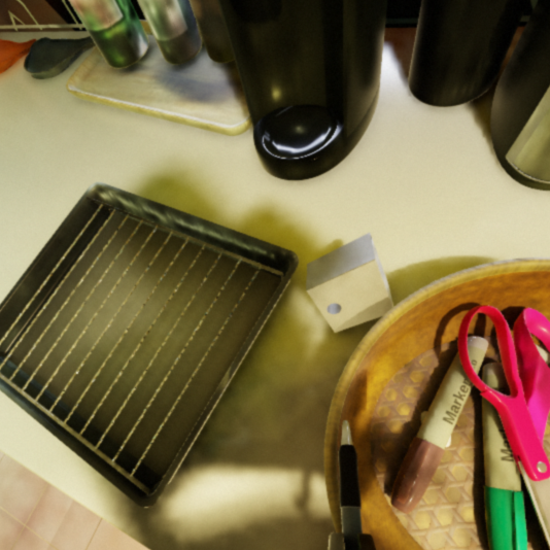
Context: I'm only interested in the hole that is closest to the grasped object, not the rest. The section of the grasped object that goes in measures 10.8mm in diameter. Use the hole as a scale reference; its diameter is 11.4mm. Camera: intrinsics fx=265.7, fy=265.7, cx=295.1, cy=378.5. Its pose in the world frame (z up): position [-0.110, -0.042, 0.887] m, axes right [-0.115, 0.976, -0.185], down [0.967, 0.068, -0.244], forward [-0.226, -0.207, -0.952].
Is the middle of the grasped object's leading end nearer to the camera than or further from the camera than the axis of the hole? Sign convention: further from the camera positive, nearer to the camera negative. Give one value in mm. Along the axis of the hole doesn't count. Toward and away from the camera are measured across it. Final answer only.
5.3

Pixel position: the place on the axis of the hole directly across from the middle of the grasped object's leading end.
[339, 417]

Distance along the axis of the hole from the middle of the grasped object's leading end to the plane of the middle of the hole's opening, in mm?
93.0 mm

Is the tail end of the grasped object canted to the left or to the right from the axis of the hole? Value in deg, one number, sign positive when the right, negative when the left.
0

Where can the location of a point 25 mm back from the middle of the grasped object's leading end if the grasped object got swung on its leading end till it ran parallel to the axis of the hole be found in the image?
[348, 462]

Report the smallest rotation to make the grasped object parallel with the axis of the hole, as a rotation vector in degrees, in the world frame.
[0, -1, 0]

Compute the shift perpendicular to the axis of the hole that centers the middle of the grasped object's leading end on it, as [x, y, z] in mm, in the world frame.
[-1.2, -3.6, 5.1]

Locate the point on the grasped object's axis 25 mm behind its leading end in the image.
[347, 462]

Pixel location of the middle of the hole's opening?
[334, 308]

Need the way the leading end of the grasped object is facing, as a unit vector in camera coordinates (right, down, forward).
[0.04, -0.85, 0.53]

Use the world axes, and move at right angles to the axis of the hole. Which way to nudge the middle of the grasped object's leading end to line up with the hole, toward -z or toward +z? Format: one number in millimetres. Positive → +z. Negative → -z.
5.1

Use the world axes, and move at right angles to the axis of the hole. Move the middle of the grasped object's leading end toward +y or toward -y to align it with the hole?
-y

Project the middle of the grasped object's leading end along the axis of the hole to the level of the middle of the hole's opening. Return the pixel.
[338, 313]

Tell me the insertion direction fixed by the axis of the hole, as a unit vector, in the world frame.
[-0.94, -0.13, -0.32]

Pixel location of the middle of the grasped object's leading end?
[345, 420]

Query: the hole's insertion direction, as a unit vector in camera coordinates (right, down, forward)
[0.04, -0.84, 0.54]
